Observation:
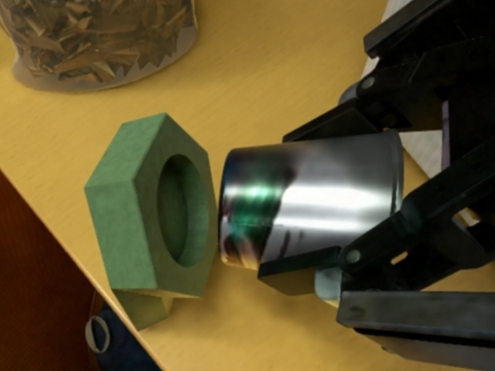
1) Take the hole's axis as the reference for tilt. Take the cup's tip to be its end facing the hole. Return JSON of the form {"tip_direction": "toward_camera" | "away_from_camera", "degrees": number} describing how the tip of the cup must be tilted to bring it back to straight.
{"tip_direction": "away_from_camera", "degrees": 13}
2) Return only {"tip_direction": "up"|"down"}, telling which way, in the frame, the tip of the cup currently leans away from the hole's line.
{"tip_direction": "up"}
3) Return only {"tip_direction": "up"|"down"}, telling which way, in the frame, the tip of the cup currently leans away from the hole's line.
{"tip_direction": "up"}
